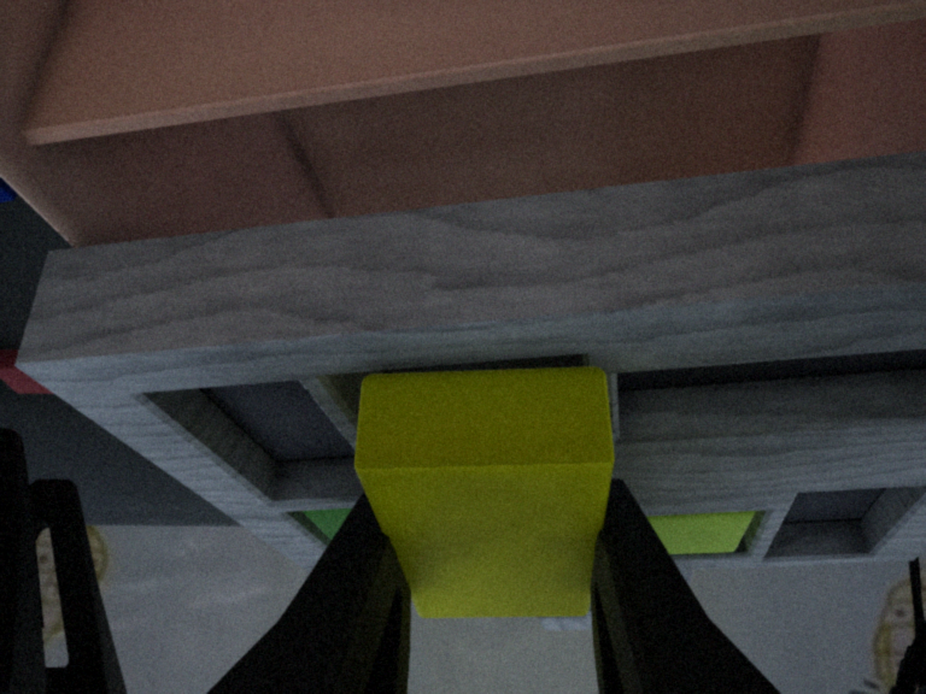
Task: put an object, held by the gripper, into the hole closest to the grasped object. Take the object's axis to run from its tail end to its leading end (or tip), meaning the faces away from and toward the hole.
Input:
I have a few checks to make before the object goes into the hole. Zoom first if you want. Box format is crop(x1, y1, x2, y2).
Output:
crop(210, 234, 670, 694)
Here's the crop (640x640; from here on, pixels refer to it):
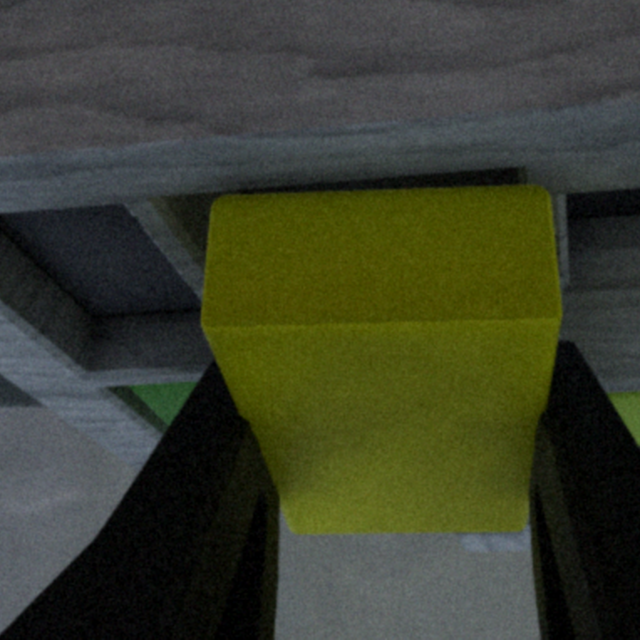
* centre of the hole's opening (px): [387, 312]
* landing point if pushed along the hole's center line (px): [394, 302]
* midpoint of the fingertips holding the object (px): [398, 383]
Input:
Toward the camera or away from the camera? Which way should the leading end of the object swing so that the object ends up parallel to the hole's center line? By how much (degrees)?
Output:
toward, 5°
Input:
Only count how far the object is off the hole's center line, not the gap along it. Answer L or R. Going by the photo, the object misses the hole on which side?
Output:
R
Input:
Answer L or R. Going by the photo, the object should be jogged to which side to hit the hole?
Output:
L
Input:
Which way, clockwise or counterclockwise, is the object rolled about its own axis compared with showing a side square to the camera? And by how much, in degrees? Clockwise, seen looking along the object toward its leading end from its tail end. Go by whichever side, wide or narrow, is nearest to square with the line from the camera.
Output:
counterclockwise, 2°
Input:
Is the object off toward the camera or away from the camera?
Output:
toward the camera
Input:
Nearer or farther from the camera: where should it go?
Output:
farther
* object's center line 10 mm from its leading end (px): [395, 423]
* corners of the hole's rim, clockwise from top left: [151, 198], [522, 167], [547, 389], [303, 402]
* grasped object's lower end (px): [394, 332]
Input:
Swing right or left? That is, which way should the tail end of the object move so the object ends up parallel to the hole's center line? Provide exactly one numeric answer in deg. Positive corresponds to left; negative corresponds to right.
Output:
0
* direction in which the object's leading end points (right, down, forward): [0.01, -0.83, 0.55]
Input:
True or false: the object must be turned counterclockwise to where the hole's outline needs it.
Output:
True
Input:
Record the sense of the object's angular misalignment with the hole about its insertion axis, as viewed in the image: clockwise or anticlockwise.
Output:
clockwise
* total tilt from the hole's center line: 5°
